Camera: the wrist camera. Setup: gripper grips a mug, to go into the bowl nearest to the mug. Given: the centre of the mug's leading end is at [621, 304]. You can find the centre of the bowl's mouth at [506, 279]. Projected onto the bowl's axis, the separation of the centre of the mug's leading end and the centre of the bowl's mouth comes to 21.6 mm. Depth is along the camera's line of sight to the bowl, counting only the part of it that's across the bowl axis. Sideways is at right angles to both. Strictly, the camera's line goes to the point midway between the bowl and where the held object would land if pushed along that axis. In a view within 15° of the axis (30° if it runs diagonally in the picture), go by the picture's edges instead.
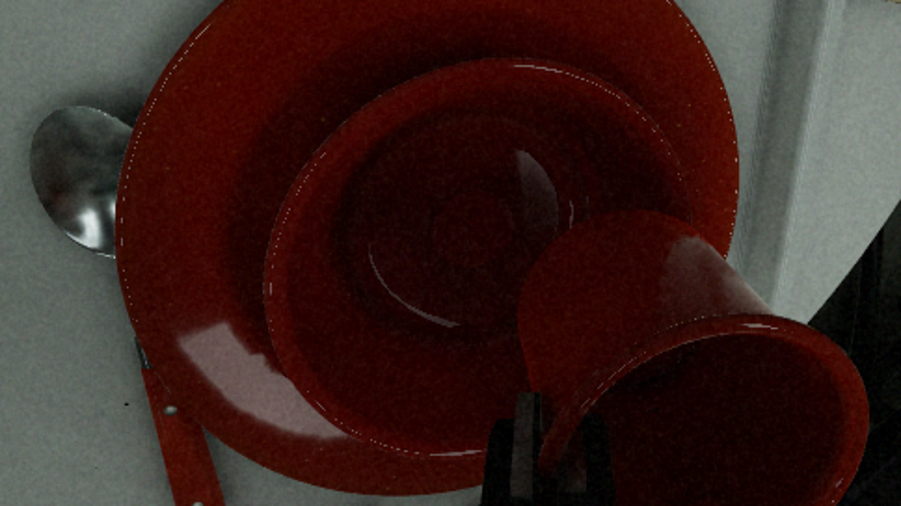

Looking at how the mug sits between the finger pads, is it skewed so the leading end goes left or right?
left
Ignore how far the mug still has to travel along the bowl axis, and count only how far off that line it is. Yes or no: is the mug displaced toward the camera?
No
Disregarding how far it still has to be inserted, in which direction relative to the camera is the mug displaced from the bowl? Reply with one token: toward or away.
away
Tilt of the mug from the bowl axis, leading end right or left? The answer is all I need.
right
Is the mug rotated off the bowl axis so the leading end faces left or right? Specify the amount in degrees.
right, 9.2 degrees
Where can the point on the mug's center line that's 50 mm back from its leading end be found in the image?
[667, 391]
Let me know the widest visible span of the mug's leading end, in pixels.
209 px
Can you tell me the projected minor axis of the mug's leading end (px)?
173 px
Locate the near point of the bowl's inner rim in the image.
[368, 120]
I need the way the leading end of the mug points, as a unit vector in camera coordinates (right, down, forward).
[-0.21, -0.37, 0.90]
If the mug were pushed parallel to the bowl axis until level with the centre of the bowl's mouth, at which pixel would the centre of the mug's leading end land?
[596, 278]
